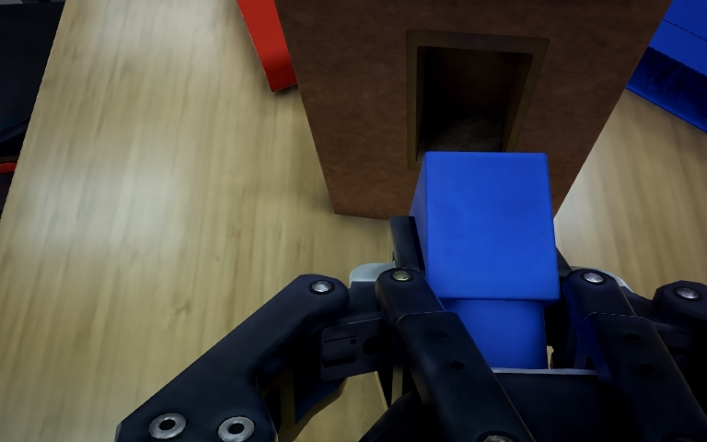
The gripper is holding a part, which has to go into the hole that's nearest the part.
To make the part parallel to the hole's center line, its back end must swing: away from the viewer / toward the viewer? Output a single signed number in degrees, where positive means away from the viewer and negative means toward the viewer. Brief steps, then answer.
If it were straight, the part would be seen about 62° from end-on
It's seen about 69° from end-on
Its back end leans 69 - 62 = 7° away from the viewer, so its leading end points toward the viewer
=> -7
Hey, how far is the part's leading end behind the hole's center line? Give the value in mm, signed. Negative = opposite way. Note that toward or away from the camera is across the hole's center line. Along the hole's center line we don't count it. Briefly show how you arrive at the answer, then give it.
Leading end at [464, 195], hole at [464, 117]
Gap along the axis ≈ 29.8 mm
Pushed straight in, it lands at [472, 116]
Its miss has a component of 1.3 px toward the viewer
Scale that way ≈ 1.81 px/mm
Offset = 1.3 / 1.81 = 0.7 mm
=> -0.7
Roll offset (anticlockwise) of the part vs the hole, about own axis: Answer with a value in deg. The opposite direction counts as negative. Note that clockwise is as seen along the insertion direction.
-5
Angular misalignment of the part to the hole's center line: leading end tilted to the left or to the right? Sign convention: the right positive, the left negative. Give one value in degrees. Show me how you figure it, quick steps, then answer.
Leading end at [464, 195]
30 mm back along its center line: [468, 291]
If it were straight, that would be at [454, 287]
The difference has a component of 14.5 px to the right
At about 3.53 px/mm, that's 14.5 / 3.53 = 4.1 mm
Its back end leans asin(4.1 / 30) = 8° that way, so its leading end points to the left
=> -8
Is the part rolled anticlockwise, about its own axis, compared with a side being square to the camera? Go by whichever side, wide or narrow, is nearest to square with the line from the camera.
No
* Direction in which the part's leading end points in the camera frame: [0.02, -0.95, 0.32]
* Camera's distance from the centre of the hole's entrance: 19.1 cm
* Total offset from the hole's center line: 2.8 mm
